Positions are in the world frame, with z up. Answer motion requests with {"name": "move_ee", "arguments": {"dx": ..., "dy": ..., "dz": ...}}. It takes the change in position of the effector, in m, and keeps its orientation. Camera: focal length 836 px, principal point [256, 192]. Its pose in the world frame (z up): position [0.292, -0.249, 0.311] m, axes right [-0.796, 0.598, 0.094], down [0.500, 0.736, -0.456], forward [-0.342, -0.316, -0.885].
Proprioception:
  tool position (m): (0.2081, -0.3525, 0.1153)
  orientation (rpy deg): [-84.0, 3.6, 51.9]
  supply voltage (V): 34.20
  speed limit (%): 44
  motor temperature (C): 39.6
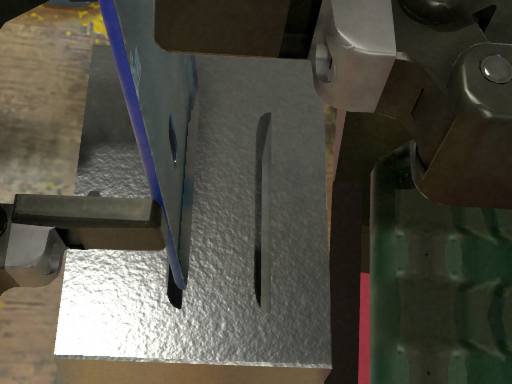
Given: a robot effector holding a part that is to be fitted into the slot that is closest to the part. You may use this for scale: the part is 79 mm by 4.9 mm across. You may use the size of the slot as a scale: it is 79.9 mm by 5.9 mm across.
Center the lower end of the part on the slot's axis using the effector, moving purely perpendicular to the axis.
{"name": "move_ee", "arguments": {"dx": 0.0043, "dy": 0.0009, "dz": 0.0000}}
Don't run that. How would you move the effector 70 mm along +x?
{"name": "move_ee", "arguments": {"dx": 0.0700, "dy": 0.0000, "dz": 0.0000}}
